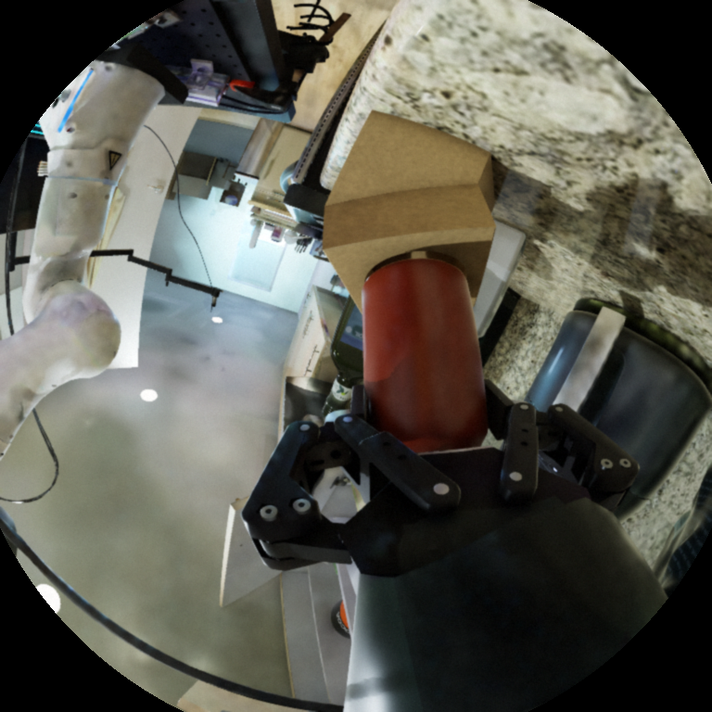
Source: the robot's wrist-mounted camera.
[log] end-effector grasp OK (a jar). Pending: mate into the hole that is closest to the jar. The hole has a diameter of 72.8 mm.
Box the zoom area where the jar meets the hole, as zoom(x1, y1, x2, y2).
zoom(230, 180, 580, 530)
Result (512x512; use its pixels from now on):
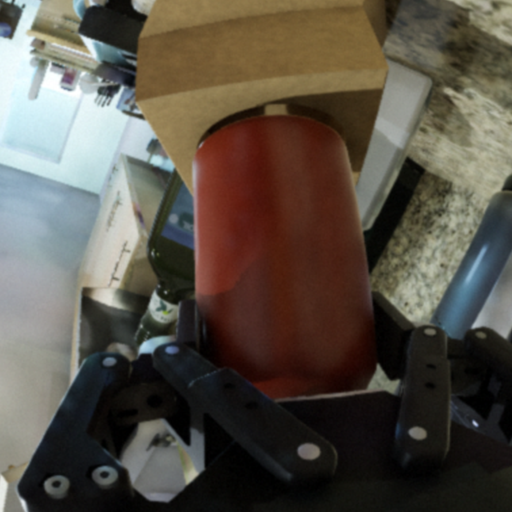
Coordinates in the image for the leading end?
[269, 156]
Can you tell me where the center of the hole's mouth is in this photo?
[272, 150]
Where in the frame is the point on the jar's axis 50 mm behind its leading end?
[280, 259]
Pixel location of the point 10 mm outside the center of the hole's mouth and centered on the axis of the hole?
[274, 168]
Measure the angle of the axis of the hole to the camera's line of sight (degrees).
59°
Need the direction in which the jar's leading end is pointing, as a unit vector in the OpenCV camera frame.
[-0.02, -0.96, 0.29]
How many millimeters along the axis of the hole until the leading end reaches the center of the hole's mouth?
5.7 mm
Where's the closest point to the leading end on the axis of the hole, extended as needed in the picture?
[273, 160]
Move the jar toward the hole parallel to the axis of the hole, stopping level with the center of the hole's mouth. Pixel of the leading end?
[268, 145]
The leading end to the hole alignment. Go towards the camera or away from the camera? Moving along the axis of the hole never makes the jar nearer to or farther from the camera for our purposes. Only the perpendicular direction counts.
Away
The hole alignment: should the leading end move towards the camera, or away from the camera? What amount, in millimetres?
Away, 4.5 mm
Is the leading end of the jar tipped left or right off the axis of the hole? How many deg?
0°
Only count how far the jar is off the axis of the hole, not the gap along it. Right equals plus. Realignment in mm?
1.6 mm
